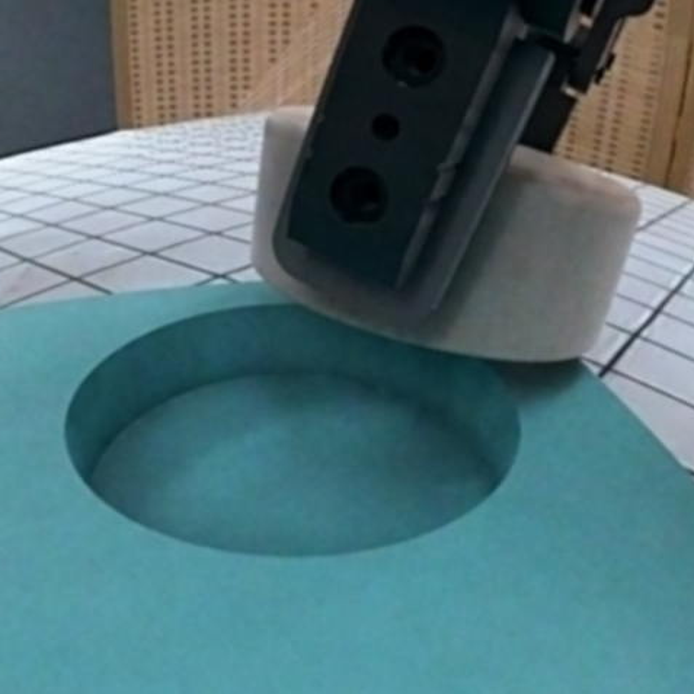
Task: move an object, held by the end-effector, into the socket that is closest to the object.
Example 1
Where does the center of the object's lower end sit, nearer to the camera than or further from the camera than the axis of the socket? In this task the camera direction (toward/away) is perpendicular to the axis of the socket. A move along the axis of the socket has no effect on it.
Further
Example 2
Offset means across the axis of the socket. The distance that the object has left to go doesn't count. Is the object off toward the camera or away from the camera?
away from the camera
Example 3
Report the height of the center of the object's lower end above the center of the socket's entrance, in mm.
8.8 mm
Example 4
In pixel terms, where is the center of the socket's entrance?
[292, 392]
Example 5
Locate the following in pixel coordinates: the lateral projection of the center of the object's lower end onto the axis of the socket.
[293, 338]
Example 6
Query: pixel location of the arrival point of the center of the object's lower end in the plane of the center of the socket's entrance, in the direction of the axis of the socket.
[423, 323]
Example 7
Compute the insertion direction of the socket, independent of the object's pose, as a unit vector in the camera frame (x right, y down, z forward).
[-0.01, 0.77, 0.64]
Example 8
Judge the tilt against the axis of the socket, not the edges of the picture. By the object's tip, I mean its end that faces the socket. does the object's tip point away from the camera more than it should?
no
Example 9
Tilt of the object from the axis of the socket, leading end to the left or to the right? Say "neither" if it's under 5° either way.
Left
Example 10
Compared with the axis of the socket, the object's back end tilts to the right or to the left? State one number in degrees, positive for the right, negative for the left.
+7
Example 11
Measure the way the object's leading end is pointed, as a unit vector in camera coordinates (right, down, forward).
[-0.13, 0.78, 0.61]
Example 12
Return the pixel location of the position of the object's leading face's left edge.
[252, 248]
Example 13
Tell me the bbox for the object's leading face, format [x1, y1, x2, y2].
[250, 227, 597, 362]
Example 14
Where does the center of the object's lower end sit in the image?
[428, 279]
